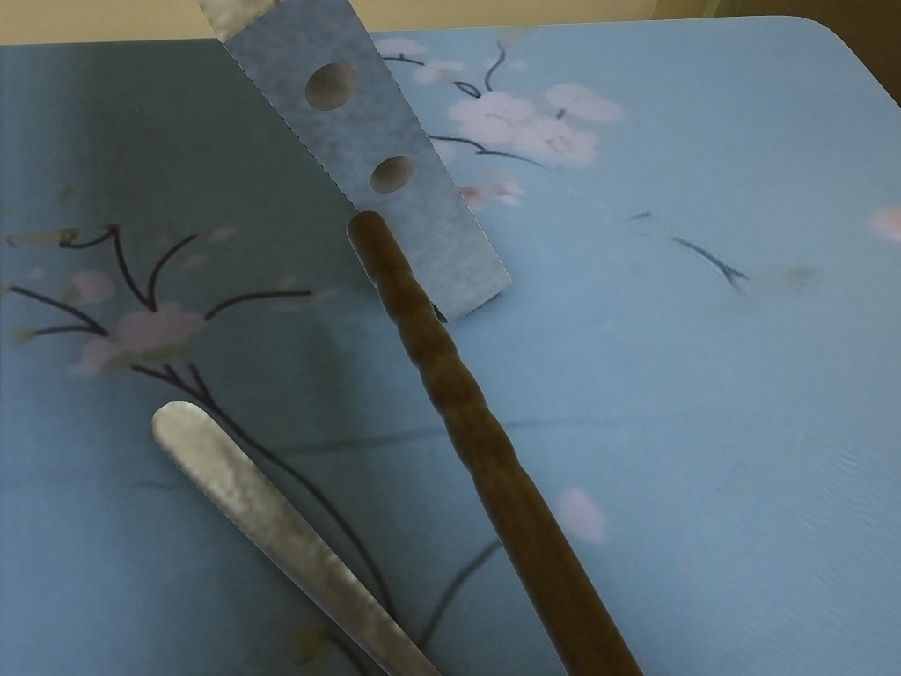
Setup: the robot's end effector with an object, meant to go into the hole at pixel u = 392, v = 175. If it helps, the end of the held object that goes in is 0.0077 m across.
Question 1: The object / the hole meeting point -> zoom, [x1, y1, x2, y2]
[220, 90, 450, 320]
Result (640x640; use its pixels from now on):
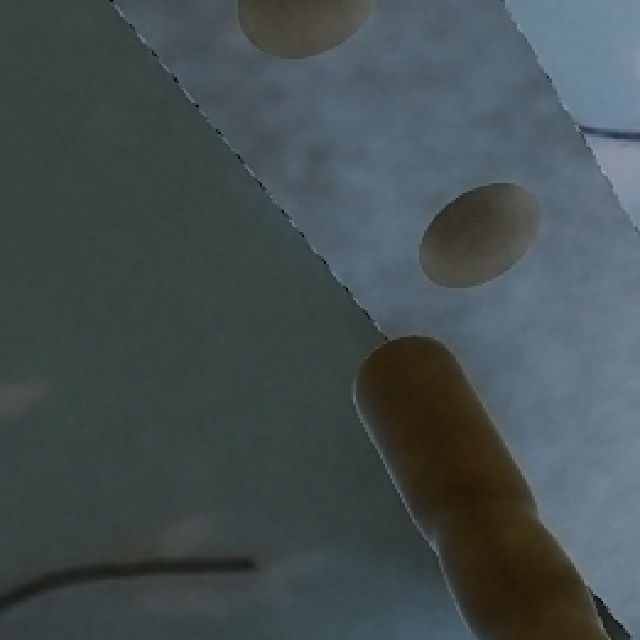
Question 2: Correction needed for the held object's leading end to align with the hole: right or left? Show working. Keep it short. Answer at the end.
Leading end at [403, 376], hole at [480, 236]
Gap along the axis ≈ 8.9 mm
Pushed straight in, it lands at [351, 291]
Its miss has a component of 138.8 px left
Scale that way ≈ 14.05 px/mm
Offset = 138.8 / 14.05 = 9.9 mm
Answer: right
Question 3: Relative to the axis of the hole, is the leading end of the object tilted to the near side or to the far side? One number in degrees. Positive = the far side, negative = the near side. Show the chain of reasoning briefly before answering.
If it were straight, the object would be seen about 51° from end-on
It's seen about 38° from end-on
Its rear end leans 51 - 38 = 13° to the near side, so its leading end points to the far side
Answer: 13
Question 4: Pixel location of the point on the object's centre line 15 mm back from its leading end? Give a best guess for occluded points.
[471, 504]
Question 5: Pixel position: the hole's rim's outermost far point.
[502, 274]
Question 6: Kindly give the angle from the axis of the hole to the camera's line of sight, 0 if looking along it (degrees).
50°
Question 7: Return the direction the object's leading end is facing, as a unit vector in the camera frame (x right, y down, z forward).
[-0.36, -0.64, 0.68]
